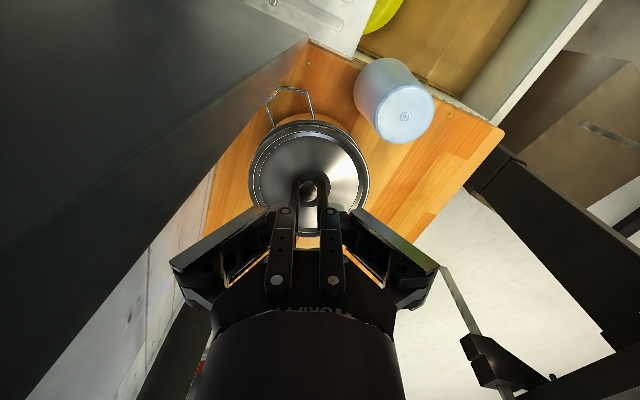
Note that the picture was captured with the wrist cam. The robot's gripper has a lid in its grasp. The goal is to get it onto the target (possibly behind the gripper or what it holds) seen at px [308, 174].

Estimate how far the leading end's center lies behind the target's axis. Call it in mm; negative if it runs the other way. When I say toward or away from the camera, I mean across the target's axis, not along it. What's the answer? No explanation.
+0.3
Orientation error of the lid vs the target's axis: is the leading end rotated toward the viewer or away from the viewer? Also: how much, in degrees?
Away, 10 degrees
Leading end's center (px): (309, 185)
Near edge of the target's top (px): (310, 119)
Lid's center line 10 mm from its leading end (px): (308, 190)
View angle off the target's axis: 30 degrees
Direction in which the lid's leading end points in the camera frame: [-0.01, -0.44, 0.90]
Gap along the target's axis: 17.7 mm
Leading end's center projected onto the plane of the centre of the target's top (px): (309, 174)
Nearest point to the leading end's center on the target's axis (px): (308, 185)
